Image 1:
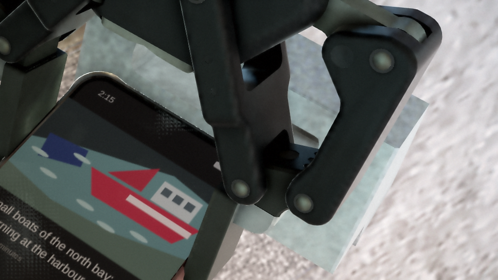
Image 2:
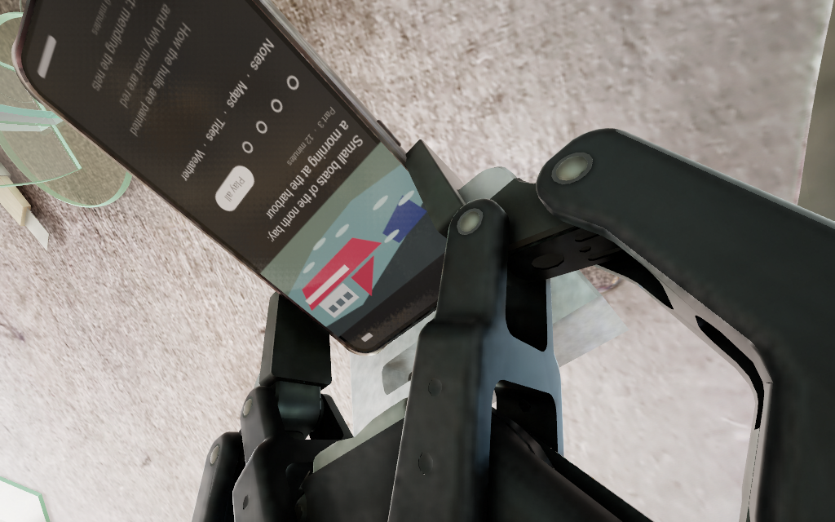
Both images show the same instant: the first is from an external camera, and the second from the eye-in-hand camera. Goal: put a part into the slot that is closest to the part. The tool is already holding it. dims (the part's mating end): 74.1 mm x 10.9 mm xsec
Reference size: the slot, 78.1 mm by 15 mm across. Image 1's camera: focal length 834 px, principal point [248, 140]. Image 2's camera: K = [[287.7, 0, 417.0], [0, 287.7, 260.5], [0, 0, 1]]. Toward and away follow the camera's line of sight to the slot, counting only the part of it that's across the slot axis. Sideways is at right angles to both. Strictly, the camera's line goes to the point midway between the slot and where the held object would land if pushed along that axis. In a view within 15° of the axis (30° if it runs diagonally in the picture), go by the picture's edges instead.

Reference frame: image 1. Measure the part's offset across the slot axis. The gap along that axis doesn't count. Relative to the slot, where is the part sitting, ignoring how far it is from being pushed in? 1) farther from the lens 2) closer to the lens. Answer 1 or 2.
1
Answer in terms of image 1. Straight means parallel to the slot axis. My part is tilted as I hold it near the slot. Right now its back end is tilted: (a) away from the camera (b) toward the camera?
a
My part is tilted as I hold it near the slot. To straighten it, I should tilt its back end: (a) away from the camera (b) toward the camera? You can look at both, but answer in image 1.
b
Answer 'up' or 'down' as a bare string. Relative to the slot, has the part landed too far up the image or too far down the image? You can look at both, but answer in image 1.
up
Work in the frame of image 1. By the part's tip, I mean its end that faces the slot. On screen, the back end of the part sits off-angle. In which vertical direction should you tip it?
Up
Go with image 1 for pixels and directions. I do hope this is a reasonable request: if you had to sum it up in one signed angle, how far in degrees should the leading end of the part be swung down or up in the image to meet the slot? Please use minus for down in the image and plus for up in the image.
-9°
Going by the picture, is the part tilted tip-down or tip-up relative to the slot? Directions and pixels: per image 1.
tip-up
